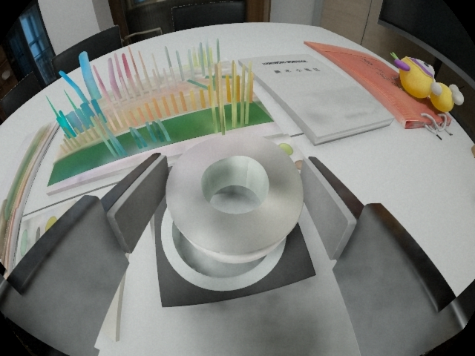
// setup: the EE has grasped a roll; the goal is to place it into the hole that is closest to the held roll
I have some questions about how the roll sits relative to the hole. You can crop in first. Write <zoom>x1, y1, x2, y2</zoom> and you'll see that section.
<zoom>100, 130, 300, 330</zoom>
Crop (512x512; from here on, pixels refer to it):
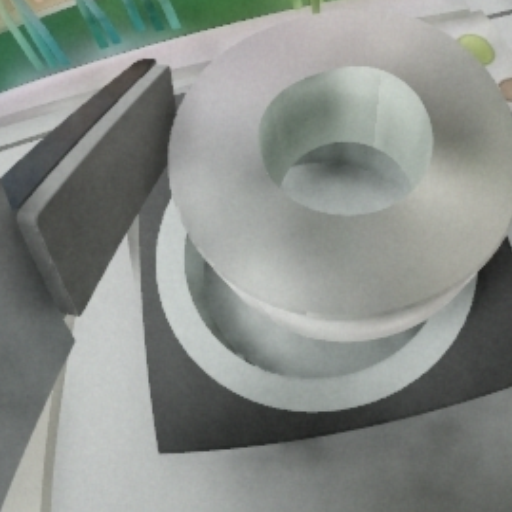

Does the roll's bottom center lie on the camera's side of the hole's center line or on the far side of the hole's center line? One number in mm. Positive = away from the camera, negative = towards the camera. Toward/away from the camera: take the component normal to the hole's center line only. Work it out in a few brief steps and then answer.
Bottom at (346, 200), hole at (313, 245)
Gap along the axis ≈ 11.8 mm
Pushed straight in, it lands at (347, 219)
Its miss has a component of 20.3 px away from the camera
Scale that way ≈ 3.69 px/mm
Offset = 20.3 / 3.69 = 5.5 mm
=> 5.5

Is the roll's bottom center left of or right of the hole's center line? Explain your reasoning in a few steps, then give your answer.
Bottom at (346, 200), hole at (313, 245)
Gap along the axis ≈ 11.8 mm
Pushed straight in, it lands at (347, 219)
Its miss has a component of 37.9 px right
Scale that way ≈ 3.99 px/mm
Offset = 37.9 / 3.99 = 9.5 mm
=> right

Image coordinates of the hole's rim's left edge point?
(183, 260)

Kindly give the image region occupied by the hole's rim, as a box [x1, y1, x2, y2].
[184, 132, 446, 378]

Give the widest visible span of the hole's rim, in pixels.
263 px

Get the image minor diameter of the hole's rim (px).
245 px

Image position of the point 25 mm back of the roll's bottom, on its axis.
(346, 145)

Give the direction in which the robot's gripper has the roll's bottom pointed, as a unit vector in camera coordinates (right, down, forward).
[-0.01, 0.55, 0.84]

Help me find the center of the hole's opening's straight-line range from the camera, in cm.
12.1 cm

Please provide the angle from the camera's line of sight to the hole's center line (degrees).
20°

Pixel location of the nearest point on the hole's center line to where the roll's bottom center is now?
(308, 227)

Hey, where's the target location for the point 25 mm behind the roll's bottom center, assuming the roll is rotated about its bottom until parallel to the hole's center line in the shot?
(343, 144)
